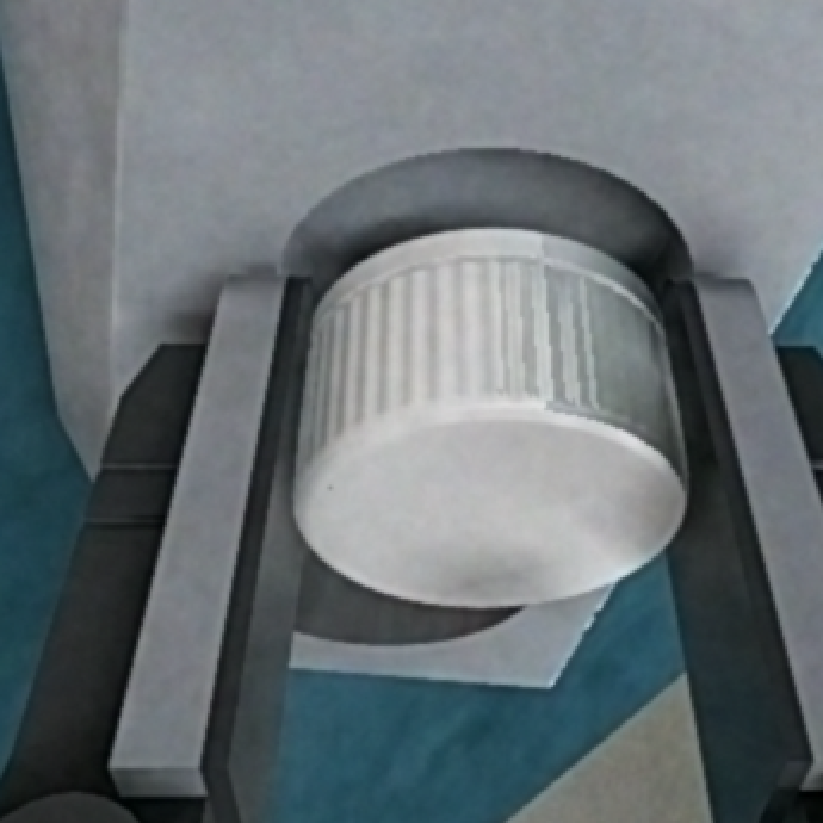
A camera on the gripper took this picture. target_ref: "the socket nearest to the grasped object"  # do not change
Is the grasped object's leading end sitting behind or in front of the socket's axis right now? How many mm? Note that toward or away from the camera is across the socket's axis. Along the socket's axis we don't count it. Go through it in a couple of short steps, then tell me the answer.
Leading end at (487, 344), socket at (485, 296)
Gap along the axis ≈ 2.8 mm
Pushed straight in, it lands at (486, 319)
Its miss has a component of 22.4 px away from the viewer
Scale that way ≈ 6.7 px/mm
Offset = 22.4 / 6.7 = 3.3 mm
Final answer: behind, 3.3 mm
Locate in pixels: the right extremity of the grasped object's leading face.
(663, 340)
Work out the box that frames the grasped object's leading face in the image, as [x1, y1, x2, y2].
[309, 227, 663, 441]
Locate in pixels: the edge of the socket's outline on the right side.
(693, 292)
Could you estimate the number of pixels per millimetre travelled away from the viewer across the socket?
6.8
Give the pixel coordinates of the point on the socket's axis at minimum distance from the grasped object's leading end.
(486, 322)
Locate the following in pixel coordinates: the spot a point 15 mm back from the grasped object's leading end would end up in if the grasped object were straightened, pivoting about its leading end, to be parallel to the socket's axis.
(489, 505)
